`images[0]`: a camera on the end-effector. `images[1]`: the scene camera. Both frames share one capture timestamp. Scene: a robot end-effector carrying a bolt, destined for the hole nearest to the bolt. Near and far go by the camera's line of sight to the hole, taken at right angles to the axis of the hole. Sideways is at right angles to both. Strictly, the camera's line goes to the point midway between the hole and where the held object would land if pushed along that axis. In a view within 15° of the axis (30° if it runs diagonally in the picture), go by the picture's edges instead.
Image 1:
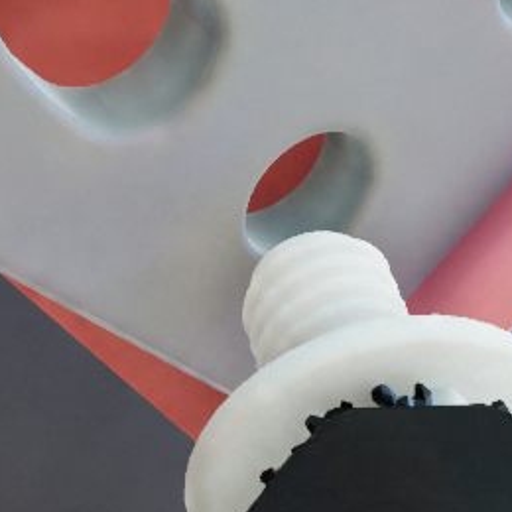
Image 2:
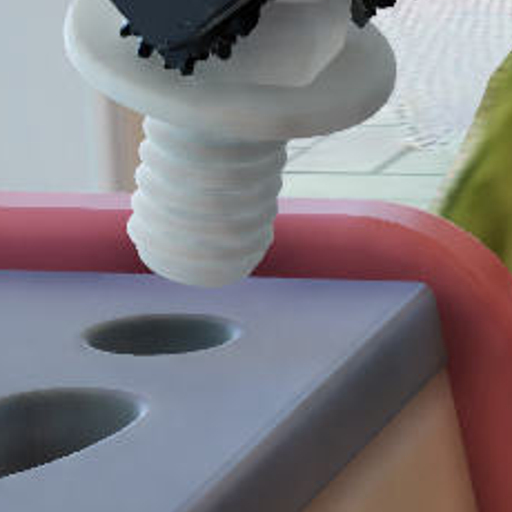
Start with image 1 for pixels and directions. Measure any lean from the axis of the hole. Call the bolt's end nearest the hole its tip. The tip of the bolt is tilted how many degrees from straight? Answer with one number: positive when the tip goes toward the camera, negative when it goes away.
-10°

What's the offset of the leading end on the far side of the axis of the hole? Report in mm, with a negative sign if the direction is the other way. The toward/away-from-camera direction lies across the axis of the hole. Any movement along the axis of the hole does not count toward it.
-2.4

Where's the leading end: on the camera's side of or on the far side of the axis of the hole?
camera's side

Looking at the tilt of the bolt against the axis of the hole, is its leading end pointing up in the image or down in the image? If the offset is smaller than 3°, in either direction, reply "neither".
up
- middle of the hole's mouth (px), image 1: (311,198)
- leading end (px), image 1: (314,279)
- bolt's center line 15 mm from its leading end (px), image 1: (354,389)
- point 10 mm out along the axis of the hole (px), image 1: (367,251)
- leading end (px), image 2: (196,255)
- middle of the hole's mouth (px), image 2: (161,335)
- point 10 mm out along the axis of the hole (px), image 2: (155,243)
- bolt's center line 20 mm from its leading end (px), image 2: (224,86)
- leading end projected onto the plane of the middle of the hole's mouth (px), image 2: (202,343)
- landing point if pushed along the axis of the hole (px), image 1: (261,227)
